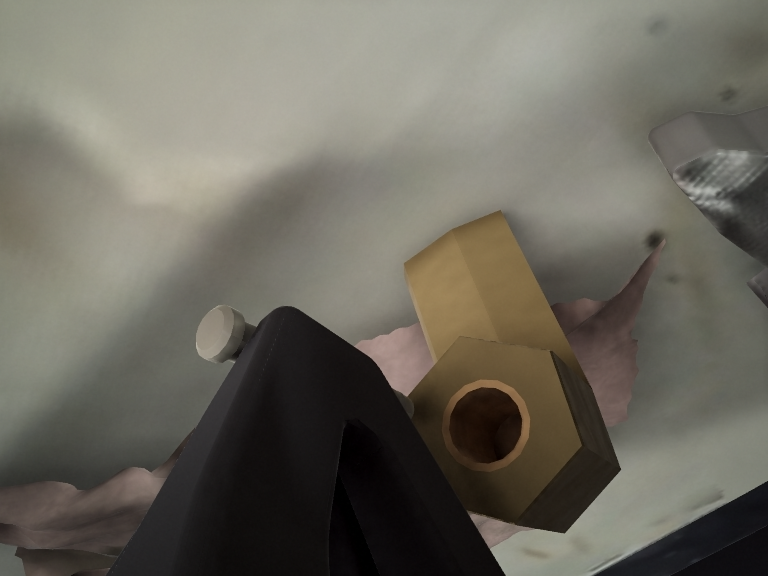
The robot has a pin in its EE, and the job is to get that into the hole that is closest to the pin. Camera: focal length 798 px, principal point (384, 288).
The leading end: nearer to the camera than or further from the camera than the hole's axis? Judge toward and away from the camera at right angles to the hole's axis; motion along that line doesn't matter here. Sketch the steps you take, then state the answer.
Leading end at (402, 411), hole at (484, 424)
Gap along the axis ≈ 2.9 mm
Pushed straight in, it lands at (412, 415)
Its miss has a component of 70.3 px further from the camera
Scale that way ≈ 7.7 px/mm
Offset = 70.3 / 7.7 = 9.1 mm
Answer: Further
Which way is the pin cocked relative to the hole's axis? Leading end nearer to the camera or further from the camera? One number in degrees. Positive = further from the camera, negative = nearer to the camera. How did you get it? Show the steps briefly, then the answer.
If it were straight, the pin would be seen about 26° from end-on
It's seen about 43° from end-on
Its tail end leans 43 - 26 = 17° further from the camera, so its leading end points nearer to the camera
Answer: -17
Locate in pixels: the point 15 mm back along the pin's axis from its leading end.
(315, 374)
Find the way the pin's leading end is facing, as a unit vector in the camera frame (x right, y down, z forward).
[0.64, 0.37, 0.67]
